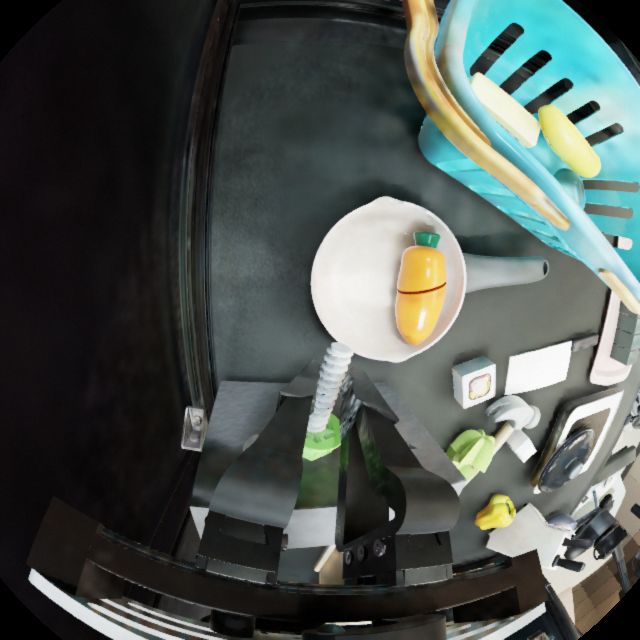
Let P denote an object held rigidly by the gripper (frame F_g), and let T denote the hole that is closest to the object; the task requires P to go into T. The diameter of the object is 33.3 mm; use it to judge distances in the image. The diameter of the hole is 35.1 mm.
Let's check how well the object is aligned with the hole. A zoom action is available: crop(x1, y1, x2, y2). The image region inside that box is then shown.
crop(140, 290, 380, 530)
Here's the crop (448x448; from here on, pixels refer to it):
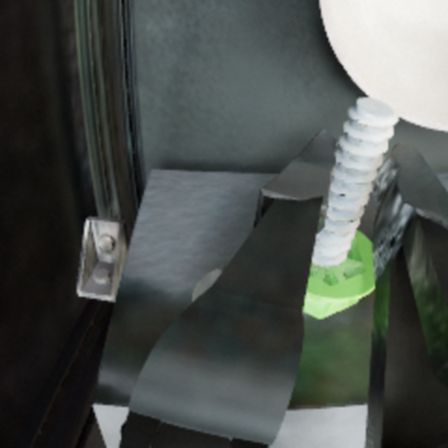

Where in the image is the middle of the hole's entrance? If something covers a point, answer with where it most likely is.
[250, 297]

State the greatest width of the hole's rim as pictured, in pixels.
115 px

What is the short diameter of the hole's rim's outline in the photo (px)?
74 px

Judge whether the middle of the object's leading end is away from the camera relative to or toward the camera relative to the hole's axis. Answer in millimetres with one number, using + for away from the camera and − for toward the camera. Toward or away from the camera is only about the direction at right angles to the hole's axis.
-5

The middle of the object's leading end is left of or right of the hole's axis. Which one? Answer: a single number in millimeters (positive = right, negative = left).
+19

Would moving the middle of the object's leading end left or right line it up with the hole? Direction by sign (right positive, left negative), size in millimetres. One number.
-19

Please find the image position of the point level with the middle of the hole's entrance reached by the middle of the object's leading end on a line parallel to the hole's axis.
[310, 312]

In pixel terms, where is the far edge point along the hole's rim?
[254, 263]

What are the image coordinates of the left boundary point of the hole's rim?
[193, 291]

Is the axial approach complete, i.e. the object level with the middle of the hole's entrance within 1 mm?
no

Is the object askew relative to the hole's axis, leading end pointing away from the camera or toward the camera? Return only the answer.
away

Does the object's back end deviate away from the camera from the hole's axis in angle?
no

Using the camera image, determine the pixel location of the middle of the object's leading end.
[313, 284]
